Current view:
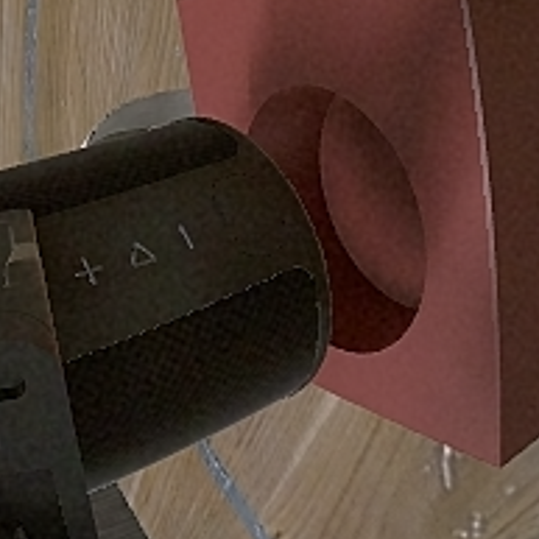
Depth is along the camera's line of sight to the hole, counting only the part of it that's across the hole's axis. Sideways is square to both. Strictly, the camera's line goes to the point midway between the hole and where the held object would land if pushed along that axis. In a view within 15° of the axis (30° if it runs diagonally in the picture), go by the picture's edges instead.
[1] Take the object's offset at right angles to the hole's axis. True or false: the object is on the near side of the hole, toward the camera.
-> True
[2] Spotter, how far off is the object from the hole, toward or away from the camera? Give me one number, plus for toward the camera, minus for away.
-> +4.1 mm
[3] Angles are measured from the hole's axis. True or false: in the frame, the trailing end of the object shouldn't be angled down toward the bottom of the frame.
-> True
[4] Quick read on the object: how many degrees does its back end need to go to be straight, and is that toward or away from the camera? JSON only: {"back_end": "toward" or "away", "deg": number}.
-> {"back_end": "away", "deg": 1.8}
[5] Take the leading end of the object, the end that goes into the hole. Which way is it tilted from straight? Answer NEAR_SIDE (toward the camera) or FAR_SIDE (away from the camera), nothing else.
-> FAR_SIDE
